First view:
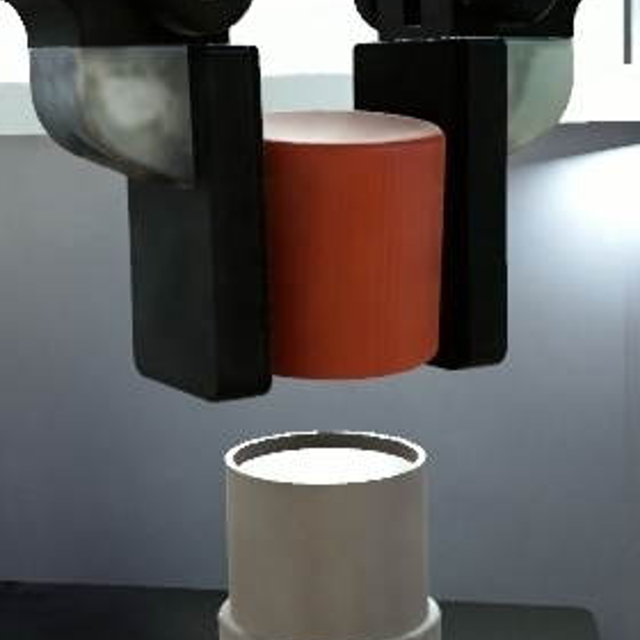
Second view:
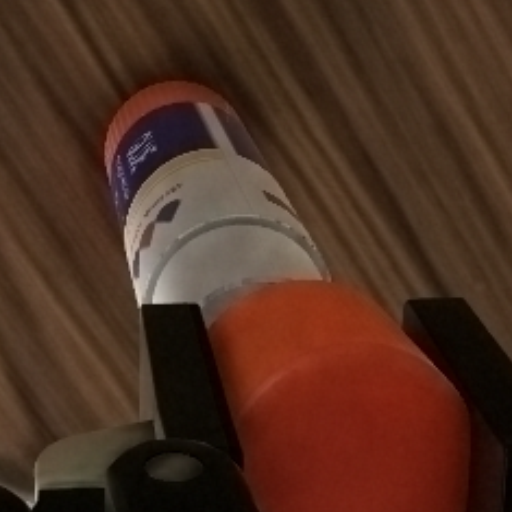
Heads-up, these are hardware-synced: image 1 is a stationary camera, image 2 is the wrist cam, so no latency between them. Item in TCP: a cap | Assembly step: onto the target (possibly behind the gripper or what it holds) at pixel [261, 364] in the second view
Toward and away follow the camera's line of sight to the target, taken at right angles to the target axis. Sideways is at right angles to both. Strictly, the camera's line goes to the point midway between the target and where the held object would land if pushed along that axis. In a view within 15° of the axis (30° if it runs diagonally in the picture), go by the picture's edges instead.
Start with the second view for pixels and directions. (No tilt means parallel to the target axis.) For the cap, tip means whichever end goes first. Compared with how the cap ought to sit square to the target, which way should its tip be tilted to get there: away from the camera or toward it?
Toward it

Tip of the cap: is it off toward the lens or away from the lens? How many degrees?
Away from the lens, 6°

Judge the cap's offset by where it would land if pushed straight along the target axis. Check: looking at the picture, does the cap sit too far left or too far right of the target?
Too far right

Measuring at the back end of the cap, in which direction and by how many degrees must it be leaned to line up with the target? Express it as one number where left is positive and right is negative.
+3°

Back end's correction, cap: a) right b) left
b

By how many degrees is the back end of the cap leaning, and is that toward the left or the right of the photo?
3°, toward the right.

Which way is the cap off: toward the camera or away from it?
Toward the camera, 1.9 mm.
